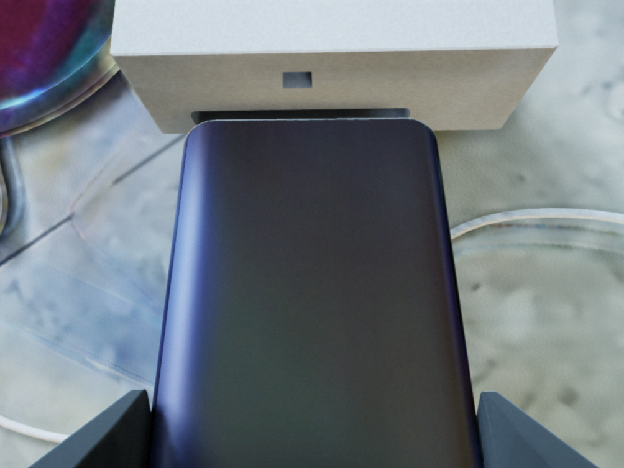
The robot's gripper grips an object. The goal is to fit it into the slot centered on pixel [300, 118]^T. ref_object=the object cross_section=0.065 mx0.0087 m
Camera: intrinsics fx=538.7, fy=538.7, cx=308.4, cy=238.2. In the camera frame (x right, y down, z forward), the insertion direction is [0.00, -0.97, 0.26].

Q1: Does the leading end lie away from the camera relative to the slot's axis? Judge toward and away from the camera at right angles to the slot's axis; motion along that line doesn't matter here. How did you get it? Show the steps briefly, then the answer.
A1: Leading end at (310, 125), slot at (300, 118)
Gap along the axis ≈ 14.2 mm
Pushed straight in, it lands at (310, 77)
Its miss has a component of 41.0 px toward the camera
Scale that way ≈ 1.73 px/mm
Offset = 41.0 / 1.73 = 23.7 mm
So: no
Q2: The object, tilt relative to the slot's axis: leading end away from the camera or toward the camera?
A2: away
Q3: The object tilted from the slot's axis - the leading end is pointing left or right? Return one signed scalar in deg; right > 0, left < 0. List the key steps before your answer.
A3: Leading end at (310, 125)
50 mm back along its center line: (311, 304)
If it were straight, that would be at (310, 314)
The difference has a component of 0.7 px right
At about 4.32 px/mm, that's 0.7 / 4.32 = 0.2 mm
Its tail end leans asin(0.2 / 50) = 0° that way
So: 0
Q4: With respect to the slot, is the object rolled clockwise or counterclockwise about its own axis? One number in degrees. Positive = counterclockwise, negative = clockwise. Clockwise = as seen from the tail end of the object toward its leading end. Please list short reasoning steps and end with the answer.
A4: Across its leading end, its midline runs from (201, 126) to (419, 124)
Matched to the slot, that would run from (201, 127) to (419, 122)
So it's rolled about 1° clockwise
So: -1
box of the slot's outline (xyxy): [188, 107, 412, 128]
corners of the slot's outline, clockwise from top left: (188, 111), (412, 107), (406, 125), (197, 128)
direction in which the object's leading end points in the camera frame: [-0.01, -0.89, 0.45]
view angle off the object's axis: 51°
